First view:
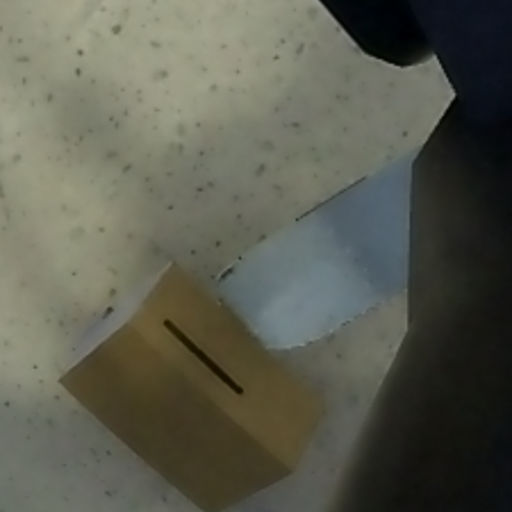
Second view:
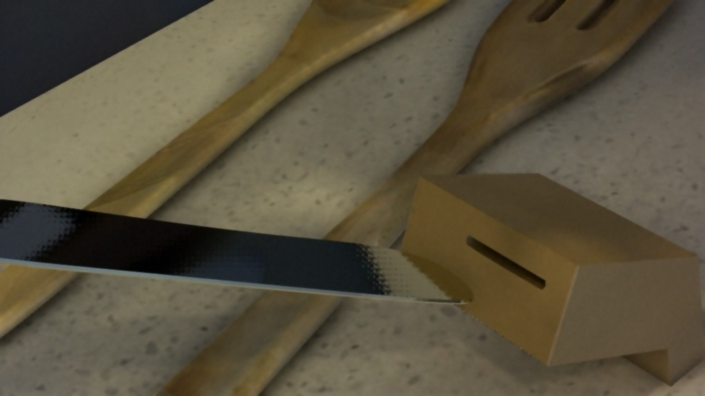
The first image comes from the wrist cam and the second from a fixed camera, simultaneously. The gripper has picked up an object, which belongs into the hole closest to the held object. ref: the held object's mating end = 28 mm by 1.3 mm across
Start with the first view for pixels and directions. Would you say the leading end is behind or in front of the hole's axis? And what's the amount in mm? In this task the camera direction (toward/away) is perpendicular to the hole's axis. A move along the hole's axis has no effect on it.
2.3 mm behind

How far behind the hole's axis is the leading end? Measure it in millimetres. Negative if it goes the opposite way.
2.3

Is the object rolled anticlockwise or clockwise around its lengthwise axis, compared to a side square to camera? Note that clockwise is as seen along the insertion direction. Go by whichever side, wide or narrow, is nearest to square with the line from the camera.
anticlockwise

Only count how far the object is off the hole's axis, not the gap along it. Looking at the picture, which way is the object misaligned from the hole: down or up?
Up

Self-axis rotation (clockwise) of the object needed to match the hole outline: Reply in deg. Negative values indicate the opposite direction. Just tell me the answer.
-4.3

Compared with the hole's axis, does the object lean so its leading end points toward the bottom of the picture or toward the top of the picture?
up

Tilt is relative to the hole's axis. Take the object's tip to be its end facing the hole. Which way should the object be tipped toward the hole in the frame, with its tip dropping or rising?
dropping

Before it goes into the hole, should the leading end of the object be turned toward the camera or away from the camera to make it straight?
toward

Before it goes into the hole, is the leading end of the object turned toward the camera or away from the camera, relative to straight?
away
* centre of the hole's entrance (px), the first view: [203, 358]
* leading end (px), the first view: [235, 325]
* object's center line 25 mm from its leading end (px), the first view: [280, 296]
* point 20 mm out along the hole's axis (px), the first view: [241, 331]
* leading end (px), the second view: [458, 278]
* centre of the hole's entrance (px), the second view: [504, 262]
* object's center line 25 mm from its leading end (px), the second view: [387, 273]
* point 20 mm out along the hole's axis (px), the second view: [448, 266]
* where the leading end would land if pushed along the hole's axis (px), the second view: [505, 274]
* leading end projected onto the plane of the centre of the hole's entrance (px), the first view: [204, 347]
